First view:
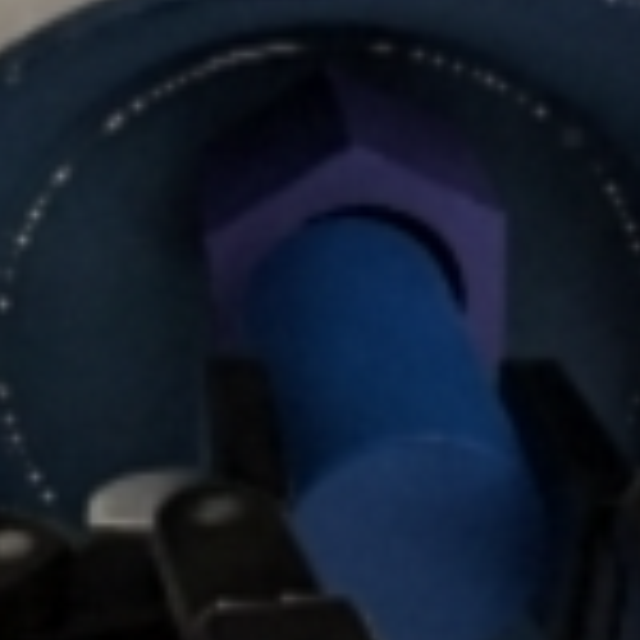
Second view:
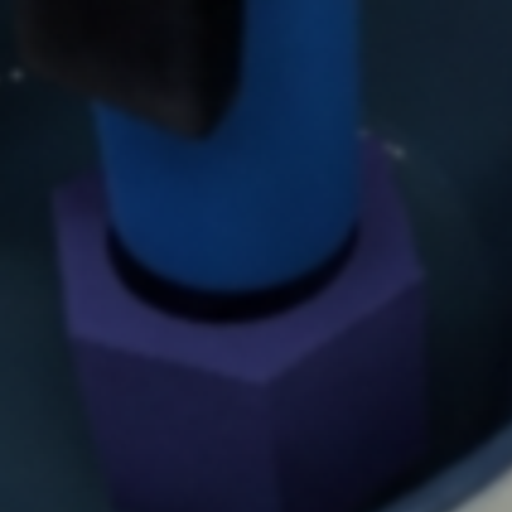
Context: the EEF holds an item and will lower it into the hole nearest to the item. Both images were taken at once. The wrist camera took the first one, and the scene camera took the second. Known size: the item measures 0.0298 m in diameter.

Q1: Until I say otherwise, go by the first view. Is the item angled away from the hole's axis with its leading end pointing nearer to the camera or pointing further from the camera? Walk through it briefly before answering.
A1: If it were straight, the item would be seen about 28° from end-on
It's seen about 26° from end-on
Its back end leans 28 - 26 = 2° nearer to the camera, so its leading end points further from the camera
=> Further
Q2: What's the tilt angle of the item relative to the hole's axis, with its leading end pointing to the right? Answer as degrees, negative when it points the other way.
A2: -1
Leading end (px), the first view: (343, 316)
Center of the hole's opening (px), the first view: (359, 305)
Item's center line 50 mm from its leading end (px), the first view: (399, 510)
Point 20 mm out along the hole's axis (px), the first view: (378, 375)
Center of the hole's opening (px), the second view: (233, 229)
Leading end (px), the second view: (236, 200)
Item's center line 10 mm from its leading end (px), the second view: (231, 140)
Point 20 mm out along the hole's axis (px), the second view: (215, 104)
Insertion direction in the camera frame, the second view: [0.02, 0.67, 0.74]
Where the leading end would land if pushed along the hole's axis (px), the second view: (238, 214)
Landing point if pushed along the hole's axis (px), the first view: (341, 308)
